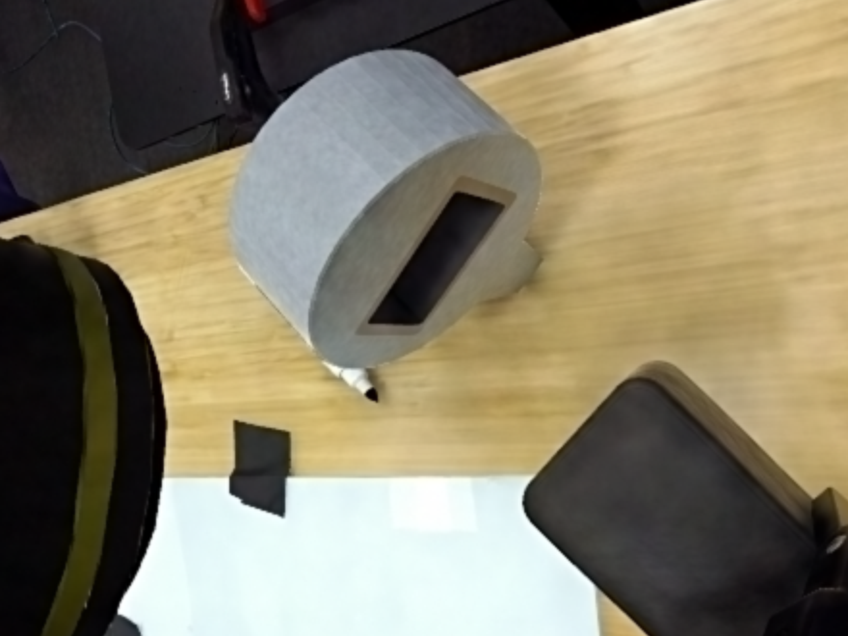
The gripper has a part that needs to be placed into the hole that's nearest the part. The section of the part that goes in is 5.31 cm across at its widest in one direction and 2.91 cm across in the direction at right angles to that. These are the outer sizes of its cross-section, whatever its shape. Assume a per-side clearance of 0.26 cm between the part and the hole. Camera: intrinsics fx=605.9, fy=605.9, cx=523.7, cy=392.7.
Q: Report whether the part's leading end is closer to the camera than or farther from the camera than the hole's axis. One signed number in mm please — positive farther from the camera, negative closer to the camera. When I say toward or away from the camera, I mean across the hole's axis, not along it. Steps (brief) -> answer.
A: Leading end at [582, 422], hole at [437, 264]
Gap along the axis ≈ 81.4 mm
Pushed straight in, it lands at [395, 232]
Its miss has a component of 52.0 px closer to the camera
Scale that way ≈ 1.56 px/mm
Offset = 52.0 / 1.56 = 33.3 mm
Answer: -33.3
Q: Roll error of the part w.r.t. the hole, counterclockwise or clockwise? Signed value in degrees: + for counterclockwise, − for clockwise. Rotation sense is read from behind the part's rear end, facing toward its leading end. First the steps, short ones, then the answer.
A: Across its leading end, its midline runs from [533, 475] to [637, 363]
Matched to the hole, that would run from [533, 475] to [637, 363]
So it's rolled about 0°
Answer: 0
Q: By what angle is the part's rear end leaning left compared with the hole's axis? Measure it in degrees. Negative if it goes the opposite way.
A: -1
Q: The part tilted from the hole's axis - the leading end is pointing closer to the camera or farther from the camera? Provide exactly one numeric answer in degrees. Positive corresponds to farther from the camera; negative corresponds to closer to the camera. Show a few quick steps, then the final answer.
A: If it were straight, the part would be seen about 82° from end-on
It's seen about 87° from end-on
Its rear end leans 87 - 82 = 5° farther from the camera, so its leading end points closer to the camera
Answer: -5
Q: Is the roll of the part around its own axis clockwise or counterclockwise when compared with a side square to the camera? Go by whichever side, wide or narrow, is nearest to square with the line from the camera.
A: Counterclockwise
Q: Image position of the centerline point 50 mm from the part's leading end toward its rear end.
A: [722, 556]
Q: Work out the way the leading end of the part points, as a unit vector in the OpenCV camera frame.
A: [-0.71, -0.69, 0.16]
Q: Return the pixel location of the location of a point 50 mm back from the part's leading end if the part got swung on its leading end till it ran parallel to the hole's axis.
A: [721, 561]
